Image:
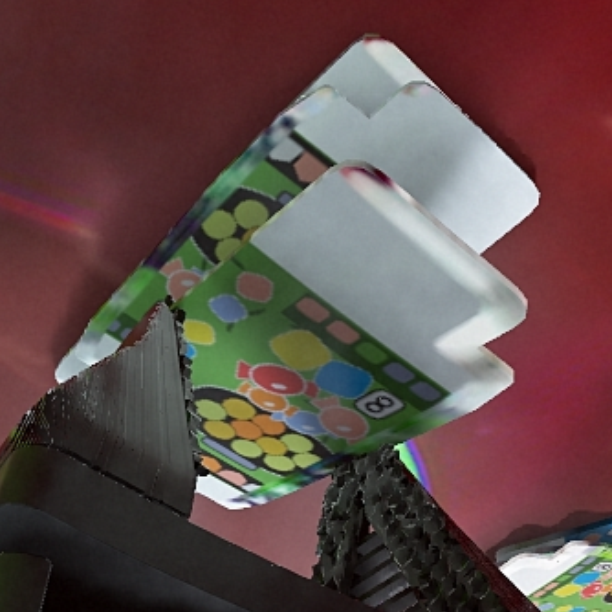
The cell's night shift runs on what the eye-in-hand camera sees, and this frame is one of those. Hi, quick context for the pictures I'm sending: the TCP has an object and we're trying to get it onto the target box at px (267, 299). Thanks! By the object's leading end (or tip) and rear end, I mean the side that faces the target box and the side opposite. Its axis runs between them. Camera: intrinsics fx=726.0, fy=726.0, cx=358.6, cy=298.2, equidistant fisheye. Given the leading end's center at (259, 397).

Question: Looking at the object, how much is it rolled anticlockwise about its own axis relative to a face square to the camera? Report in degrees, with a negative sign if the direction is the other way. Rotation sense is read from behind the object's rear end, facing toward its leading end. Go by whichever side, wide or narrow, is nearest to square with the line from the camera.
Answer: -27
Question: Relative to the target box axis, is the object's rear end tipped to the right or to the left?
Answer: Left
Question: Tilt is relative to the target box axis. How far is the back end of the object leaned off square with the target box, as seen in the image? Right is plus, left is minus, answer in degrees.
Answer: -11°
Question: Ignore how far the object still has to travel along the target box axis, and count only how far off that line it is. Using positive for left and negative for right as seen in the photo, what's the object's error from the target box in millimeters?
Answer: +1 mm
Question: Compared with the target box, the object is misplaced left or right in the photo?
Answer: Left
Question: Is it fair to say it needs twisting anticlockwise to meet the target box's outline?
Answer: No
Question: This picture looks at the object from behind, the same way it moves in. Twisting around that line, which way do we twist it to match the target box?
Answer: Clockwise.
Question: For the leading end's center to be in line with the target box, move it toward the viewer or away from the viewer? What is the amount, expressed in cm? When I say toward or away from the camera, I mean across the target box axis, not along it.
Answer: 0.6 cm toward
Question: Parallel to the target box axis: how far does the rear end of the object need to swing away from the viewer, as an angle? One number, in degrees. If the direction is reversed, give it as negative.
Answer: -8
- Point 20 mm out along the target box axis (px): (265, 355)
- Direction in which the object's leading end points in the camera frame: [0.14, -0.71, 0.69]
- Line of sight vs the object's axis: 56 deg
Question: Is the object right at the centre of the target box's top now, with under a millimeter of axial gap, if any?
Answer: No
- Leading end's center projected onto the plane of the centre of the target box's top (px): (262, 319)
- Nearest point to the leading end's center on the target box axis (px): (265, 377)
